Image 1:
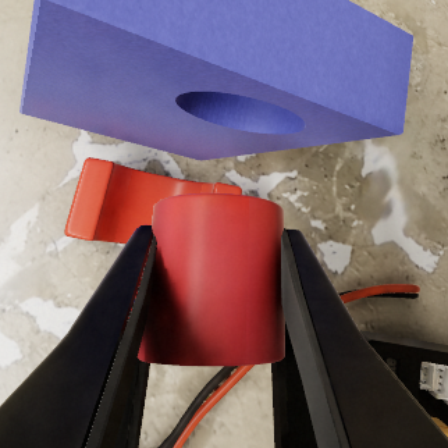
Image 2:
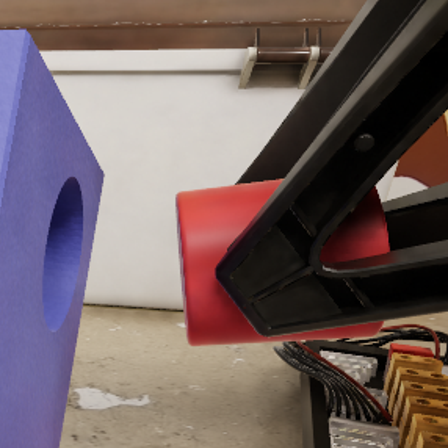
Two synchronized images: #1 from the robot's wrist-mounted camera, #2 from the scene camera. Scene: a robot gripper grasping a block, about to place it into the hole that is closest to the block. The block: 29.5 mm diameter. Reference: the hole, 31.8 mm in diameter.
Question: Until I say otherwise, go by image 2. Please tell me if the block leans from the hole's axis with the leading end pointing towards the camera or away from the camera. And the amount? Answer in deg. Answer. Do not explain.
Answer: Towards, 6 degrees
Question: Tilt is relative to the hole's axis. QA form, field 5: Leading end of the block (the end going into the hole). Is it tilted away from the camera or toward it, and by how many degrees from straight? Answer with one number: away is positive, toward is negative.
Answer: -6°
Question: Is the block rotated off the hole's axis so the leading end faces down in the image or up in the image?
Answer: Down
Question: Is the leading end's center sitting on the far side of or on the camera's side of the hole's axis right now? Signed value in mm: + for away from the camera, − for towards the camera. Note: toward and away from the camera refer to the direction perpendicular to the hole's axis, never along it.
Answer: -0.4
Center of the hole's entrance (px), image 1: (240, 115)
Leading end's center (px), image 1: (219, 208)
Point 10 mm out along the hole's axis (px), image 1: (232, 155)
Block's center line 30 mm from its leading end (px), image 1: (212, 355)
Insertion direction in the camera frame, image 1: [0.18, -0.95, 0.24]
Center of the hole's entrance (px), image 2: (64, 255)
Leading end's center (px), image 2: (181, 269)
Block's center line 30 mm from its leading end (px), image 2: (364, 253)
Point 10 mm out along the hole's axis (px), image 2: (114, 260)
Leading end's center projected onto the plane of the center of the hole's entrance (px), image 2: (63, 256)
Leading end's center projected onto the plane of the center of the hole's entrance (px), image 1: (238, 115)
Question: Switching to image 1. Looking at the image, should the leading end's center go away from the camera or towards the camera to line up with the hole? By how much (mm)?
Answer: Towards, 0.2 mm
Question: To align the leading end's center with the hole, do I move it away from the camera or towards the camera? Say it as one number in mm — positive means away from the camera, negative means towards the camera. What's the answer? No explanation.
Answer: -0.2
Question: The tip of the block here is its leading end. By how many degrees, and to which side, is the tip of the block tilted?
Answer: 9° to the left
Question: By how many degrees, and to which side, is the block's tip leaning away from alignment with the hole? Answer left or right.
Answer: 9 degrees, left
